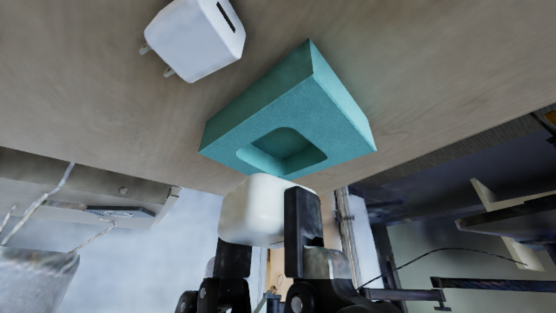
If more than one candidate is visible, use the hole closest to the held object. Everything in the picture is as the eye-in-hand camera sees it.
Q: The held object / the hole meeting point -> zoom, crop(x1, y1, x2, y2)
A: crop(180, 90, 360, 270)
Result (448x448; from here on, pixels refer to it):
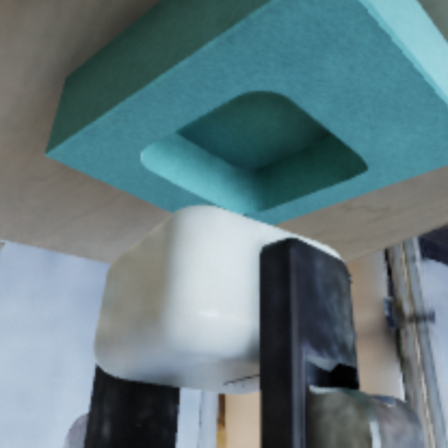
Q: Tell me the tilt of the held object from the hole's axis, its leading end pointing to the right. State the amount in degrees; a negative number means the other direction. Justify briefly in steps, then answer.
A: Leading end at [224, 251]
20 mm back along its center line: [219, 334]
If it were straight, that would be at [220, 335]
The difference has a component of 1.5 px to the left
At about 4.5 px/mm, that's 1.5 / 4.5 = 0.3 mm
Its tail end leans asin(0.3 / 20) = 1° that way, so its leading end points to the right
Answer: 1
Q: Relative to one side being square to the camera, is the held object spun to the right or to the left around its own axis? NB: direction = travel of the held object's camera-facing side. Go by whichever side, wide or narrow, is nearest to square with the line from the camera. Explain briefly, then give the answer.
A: Across its leading end, its midline runs from [149, 228] to [288, 270]
Square to the camera, that would run from [141, 246] to [305, 255]
So it's rolled about 32° to the right
Answer: Right
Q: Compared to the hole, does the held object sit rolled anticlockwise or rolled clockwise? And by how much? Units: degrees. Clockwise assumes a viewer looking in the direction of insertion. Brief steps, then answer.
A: Across its leading end, its midline runs from [149, 228] to [288, 270]
Matched to the hole, that would run from [161, 221] to [275, 275]
So it's rolled about 14° anticlockwise
Answer: Anticlockwise, 14°
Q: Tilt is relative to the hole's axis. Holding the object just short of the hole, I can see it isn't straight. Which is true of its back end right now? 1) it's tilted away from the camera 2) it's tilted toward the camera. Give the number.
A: 2
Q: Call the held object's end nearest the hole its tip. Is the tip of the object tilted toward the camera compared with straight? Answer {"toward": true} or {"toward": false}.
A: {"toward": false}
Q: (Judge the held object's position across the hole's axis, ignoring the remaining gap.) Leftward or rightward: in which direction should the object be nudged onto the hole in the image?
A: Rightward
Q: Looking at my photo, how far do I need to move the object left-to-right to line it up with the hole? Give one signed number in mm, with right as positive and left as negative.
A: +6.9 mm
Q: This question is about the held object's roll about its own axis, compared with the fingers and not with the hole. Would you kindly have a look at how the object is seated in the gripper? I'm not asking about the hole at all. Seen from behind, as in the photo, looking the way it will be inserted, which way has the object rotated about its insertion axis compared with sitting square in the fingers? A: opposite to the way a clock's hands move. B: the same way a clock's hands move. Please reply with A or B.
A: A
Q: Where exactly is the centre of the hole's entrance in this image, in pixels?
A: [252, 164]
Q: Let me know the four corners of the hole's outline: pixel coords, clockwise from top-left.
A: [126, 159], [265, 79], [377, 169], [244, 218]
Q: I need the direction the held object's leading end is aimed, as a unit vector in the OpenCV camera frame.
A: [0.03, -0.83, 0.56]
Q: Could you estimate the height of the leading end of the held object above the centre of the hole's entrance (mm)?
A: 26.7 mm
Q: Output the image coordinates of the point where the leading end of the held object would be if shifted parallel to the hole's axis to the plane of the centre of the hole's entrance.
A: [227, 159]
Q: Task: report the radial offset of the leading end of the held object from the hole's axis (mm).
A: 7.3 mm
